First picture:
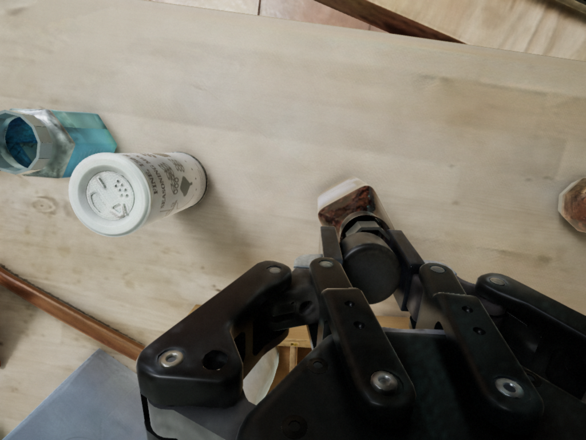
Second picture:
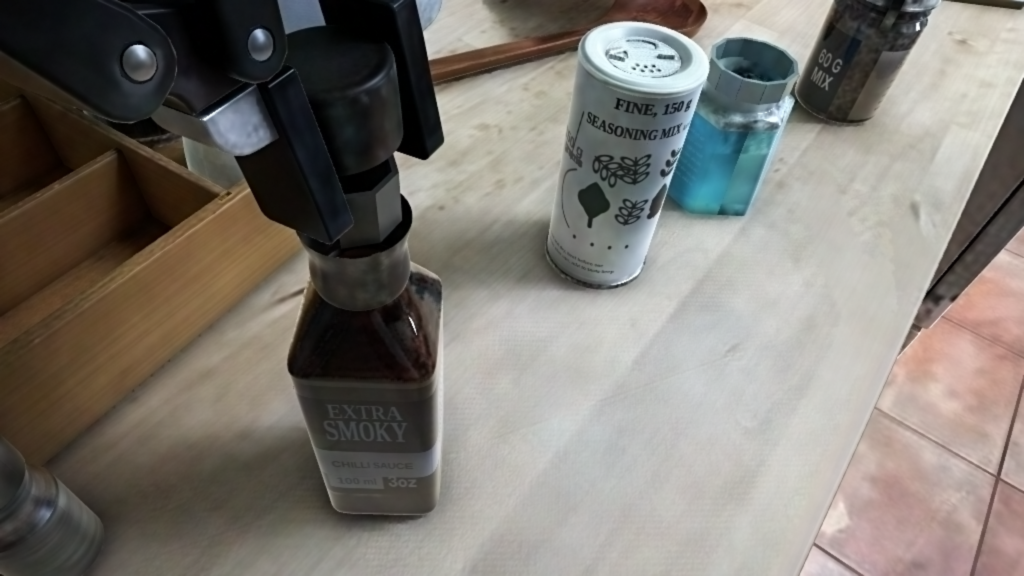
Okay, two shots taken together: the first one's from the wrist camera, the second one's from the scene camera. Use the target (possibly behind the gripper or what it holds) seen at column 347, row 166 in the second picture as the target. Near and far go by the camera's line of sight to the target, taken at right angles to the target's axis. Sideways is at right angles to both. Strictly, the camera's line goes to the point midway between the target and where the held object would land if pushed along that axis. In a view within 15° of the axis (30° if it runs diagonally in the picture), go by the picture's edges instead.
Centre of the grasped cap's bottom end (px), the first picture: [361, 259]
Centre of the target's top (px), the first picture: [370, 248]
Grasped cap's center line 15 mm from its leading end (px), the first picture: [368, 272]
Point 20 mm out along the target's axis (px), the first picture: [377, 261]
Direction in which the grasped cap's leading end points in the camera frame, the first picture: [0.01, -0.25, 0.97]
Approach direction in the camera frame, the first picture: [0.06, -0.19, 0.98]
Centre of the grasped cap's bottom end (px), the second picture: [341, 135]
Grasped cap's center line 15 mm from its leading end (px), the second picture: [325, 74]
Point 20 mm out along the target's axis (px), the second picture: [334, 83]
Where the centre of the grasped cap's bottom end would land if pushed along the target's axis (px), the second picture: [343, 148]
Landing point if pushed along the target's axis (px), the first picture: [360, 257]

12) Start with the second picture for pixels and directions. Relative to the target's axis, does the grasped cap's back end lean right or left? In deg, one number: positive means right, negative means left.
-5

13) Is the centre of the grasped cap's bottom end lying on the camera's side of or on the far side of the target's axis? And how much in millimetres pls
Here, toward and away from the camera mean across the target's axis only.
Far side, 6 mm

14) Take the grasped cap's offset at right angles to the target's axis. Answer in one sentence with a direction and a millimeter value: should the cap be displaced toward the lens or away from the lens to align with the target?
It should be displaced 6 mm toward the lens.

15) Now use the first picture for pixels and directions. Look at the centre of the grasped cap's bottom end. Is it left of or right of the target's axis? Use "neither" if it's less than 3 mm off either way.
Left

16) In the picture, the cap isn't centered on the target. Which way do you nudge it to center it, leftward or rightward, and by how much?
Rightward, 6 mm

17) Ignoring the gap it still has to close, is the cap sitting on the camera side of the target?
No

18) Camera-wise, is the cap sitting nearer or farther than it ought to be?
farther
